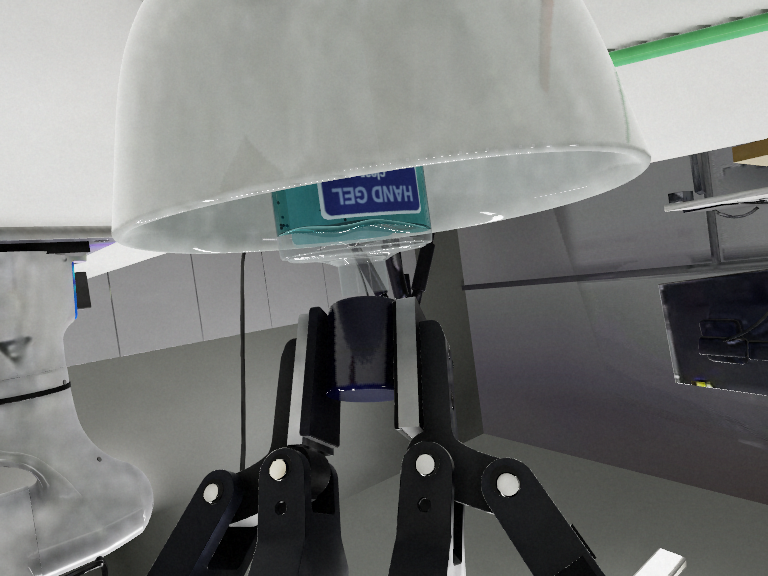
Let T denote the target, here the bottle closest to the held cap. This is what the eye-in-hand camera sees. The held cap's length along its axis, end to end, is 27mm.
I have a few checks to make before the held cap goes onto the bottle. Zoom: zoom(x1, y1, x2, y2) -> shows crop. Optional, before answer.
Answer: zoom(260, 200, 480, 420)
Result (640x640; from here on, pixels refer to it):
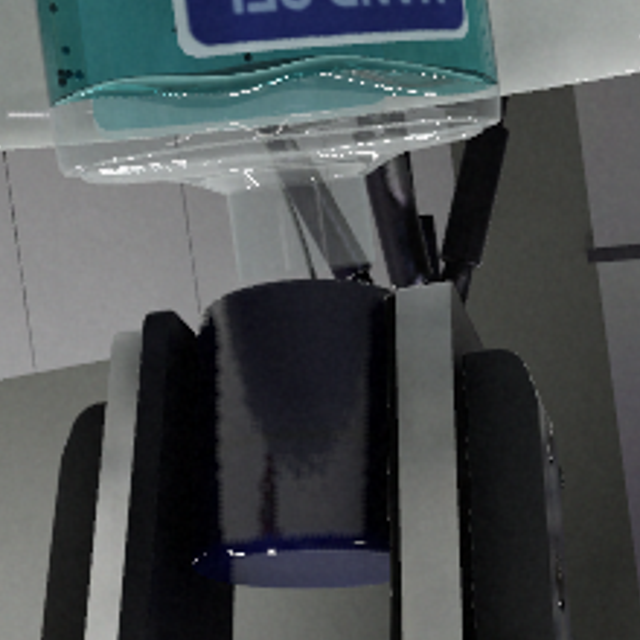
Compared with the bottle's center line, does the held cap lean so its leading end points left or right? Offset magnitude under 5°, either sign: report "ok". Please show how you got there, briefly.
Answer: Leading end at [311, 319]
20 mm back along its center line: [314, 505]
If it were straight, that would be at [337, 503]
The difference has a component of 22.5 px left
At about 9.62 px/mm, that's 22.5 / 9.62 = 2.3 mm
Its rear end leans asin(2.3 / 20) = 7° that way, so its leading end points right
So: right
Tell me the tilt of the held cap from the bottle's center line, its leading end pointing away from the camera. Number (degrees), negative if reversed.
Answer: 24
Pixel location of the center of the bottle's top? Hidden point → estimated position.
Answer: [293, 186]
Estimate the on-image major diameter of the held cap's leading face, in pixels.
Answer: 224 px
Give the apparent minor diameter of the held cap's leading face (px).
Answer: 78 px
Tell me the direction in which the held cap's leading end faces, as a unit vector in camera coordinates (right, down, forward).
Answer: [-0.02, -0.92, 0.39]
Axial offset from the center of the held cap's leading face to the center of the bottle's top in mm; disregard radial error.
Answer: 14.4 mm
